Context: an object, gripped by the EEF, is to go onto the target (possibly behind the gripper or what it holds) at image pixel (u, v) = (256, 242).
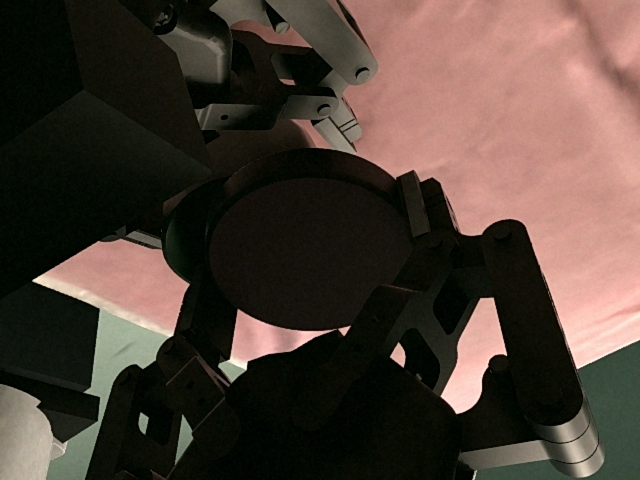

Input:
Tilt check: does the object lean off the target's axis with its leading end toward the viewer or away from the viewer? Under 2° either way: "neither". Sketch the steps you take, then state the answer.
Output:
Leading end at (312, 240)
10 mm back along its center line: (312, 257)
If it were straight, that would be at (317, 259)
The difference has a component of 2.6 px toward the viewer
At about 1.67 px/mm, that's 2.6 / 1.67 = 1.6 mm
Its rear end leans asin(1.6 / 10) = 9° that way, so its leading end points away from the viewer
=> Away
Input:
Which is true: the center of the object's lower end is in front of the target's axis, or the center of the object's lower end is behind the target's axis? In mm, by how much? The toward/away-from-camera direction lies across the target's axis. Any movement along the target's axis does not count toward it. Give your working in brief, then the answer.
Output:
Leading end at (312, 240), target at (256, 242)
Gap along the axis ≈ 10.9 mm
Pushed straight on, it lands at (307, 221)
Its miss has a component of 10.9 px toward the viewer
Scale that way ≈ 1.65 px/mm
Offset = 10.9 / 1.65 = 6.6 mm
=> In front, 6.6 mm
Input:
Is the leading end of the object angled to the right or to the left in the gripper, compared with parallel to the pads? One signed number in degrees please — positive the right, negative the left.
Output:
0
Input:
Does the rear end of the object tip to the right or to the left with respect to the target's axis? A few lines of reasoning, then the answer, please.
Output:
Leading end at (312, 240)
10 mm back along its center line: (312, 257)
If it were straight, that would be at (317, 259)
The difference has a component of 4.4 px to the left
At about 2.62 px/mm, that's 4.4 / 2.62 = 1.7 mm
Its rear end leans asin(1.7 / 10) = 10° that way, so its leading end points to the right
=> Left
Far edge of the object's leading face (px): (320, 311)
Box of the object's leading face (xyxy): [205, 147, 418, 311]
